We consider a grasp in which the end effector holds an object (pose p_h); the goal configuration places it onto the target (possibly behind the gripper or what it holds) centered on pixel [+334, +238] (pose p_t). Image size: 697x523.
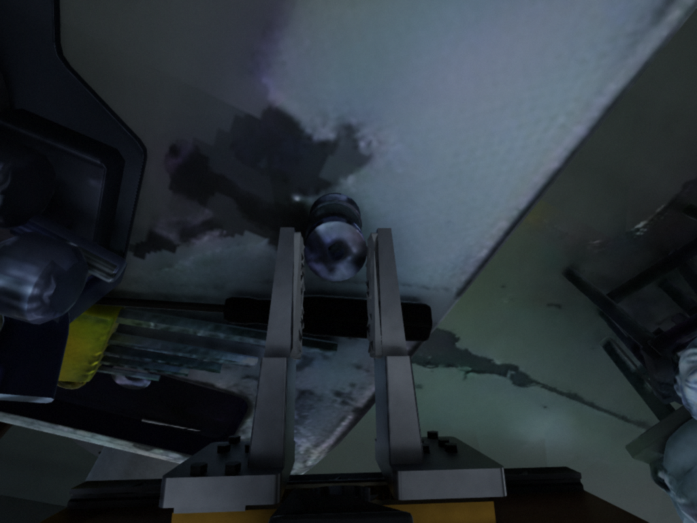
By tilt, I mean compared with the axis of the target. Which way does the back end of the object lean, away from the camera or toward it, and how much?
Toward the camera, 10.9 degrees.

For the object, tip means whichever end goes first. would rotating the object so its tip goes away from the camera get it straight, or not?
no

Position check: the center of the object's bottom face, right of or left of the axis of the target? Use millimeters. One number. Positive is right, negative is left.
0.4
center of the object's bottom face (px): (335, 245)
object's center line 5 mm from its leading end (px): (335, 249)
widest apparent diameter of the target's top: 57 px
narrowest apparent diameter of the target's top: 51 px
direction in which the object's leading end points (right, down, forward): [-0.05, -0.33, 0.94]
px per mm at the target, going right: 2.6
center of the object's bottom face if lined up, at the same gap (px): (334, 244)
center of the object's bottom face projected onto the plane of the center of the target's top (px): (335, 238)
